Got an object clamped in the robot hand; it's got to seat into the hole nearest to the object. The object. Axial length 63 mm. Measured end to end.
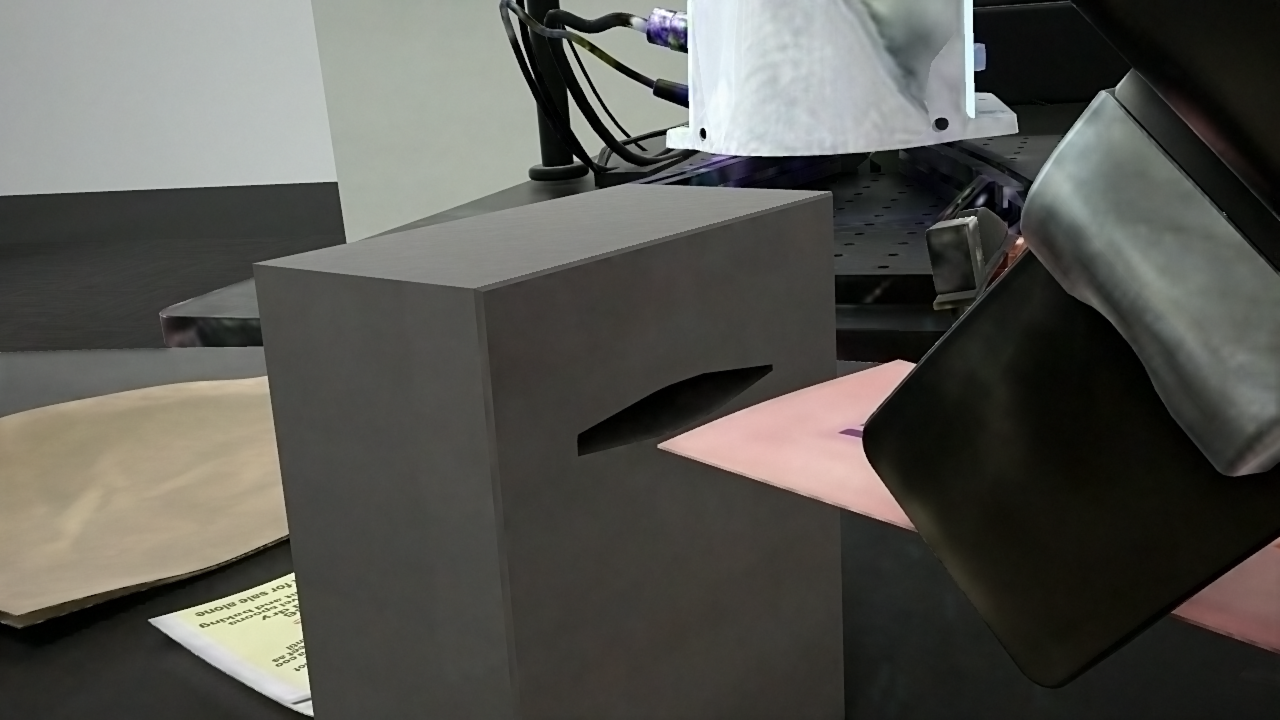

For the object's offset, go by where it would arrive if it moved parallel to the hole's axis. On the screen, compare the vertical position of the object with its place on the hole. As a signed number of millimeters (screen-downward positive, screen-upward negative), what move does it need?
+2 mm
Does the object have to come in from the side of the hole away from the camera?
No
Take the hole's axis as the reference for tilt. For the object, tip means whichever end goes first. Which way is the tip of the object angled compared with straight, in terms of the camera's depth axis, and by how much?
Away from the camera, 9°
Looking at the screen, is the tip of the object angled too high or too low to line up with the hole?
Too high
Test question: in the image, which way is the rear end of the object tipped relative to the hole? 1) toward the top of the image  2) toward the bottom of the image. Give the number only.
2
